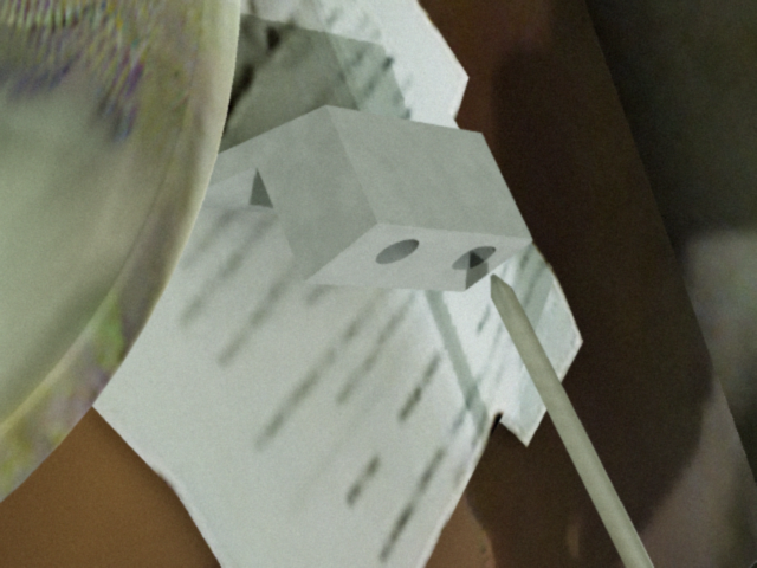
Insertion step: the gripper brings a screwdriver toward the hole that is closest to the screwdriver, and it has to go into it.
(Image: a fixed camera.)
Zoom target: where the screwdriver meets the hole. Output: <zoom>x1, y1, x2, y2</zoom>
<zoom>440, 200, 630, 390</zoom>
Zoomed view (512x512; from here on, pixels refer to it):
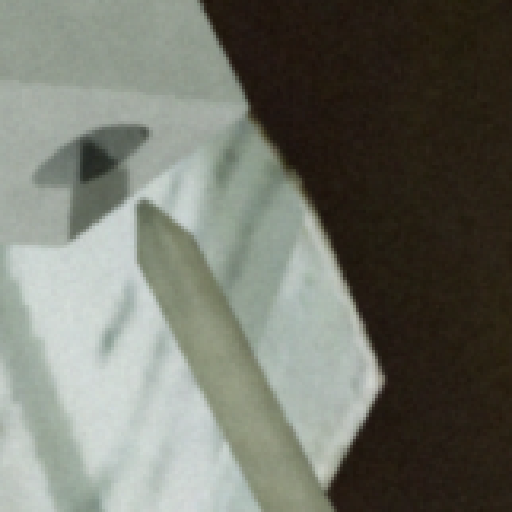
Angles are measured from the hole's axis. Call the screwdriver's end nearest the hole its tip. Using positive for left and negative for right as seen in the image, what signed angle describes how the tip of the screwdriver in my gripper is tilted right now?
2°
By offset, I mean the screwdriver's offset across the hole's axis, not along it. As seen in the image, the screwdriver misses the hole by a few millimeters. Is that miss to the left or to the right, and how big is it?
To the right, 2 mm
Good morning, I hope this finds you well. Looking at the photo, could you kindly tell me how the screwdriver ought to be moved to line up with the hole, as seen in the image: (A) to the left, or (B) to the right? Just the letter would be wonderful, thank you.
A
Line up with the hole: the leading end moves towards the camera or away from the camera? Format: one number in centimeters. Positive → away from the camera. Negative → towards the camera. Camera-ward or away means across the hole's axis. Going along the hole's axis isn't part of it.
+0.4
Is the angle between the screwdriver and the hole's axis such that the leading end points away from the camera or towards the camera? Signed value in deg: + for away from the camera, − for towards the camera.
0
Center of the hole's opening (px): (90, 156)
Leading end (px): (141, 200)
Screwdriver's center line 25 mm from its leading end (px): (262, 440)
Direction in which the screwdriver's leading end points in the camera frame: [-0.40, -0.84, 0.37]
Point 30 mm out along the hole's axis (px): (224, 445)
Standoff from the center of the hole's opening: 0.7 cm
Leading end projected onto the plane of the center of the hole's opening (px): (109, 132)
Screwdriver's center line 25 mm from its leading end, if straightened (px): (255, 445)
